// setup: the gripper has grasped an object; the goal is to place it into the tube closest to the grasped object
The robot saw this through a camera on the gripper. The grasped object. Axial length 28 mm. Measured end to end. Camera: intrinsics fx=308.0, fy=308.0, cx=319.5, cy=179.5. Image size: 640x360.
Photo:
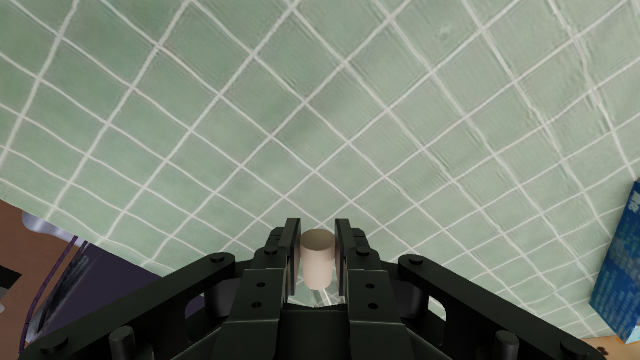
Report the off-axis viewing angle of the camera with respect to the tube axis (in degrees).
34.5 degrees

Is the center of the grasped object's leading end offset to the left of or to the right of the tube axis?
Left

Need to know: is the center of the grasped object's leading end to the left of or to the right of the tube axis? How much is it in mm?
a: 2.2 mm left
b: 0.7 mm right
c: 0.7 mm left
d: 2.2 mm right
a

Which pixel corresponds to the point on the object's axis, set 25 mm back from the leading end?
(317, 243)

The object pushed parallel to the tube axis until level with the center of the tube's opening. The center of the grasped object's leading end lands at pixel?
(322, 293)

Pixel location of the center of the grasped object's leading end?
(317, 280)

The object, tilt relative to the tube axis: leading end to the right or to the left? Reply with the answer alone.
Left

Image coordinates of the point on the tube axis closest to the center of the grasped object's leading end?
(321, 278)

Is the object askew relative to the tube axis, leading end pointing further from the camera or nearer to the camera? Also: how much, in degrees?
Nearer, 7.5 degrees

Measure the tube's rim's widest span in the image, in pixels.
30 px

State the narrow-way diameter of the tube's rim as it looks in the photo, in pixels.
26 px

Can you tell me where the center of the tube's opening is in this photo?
(326, 292)
